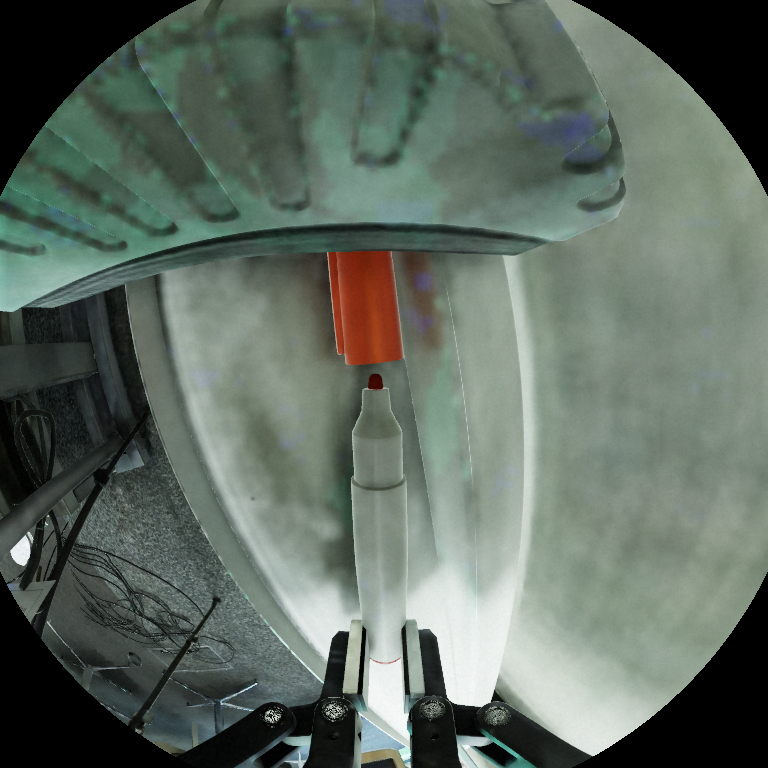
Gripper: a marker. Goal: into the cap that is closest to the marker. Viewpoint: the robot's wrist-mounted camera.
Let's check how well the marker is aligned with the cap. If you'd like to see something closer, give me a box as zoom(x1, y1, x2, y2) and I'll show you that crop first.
zoom(320, 310, 450, 440)
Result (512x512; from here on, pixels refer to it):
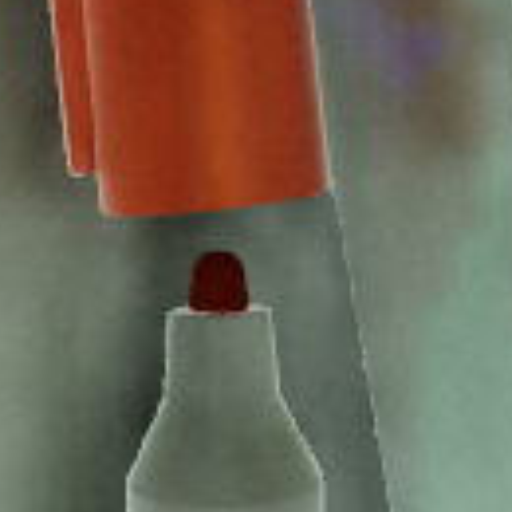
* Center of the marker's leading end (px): (217, 250)
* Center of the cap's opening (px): (216, 199)
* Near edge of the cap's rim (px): (217, 208)
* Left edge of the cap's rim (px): (115, 210)
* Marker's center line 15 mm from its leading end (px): (223, 465)
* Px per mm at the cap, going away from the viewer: 1.2
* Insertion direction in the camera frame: [-0.10, -0.98, -0.17]
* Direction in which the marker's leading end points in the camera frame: [-0.02, -0.99, -0.11]
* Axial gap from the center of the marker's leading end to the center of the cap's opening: 3.3 mm
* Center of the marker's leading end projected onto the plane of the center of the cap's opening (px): (212, 202)
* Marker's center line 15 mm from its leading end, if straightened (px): (240, 460)
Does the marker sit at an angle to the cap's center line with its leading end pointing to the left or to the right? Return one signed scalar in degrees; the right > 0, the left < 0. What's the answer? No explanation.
4.5
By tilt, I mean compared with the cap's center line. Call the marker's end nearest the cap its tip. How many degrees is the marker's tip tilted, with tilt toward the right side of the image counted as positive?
4.5°
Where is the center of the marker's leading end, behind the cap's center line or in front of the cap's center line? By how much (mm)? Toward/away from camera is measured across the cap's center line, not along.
Can't tell exactly from this view: somewhere between 6.0 mm in front and 7.0 mm behind. I'd look again from closer, or from another side.
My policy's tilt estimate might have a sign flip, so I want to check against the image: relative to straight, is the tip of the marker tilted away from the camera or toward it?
The tip is tilted away from the camera.
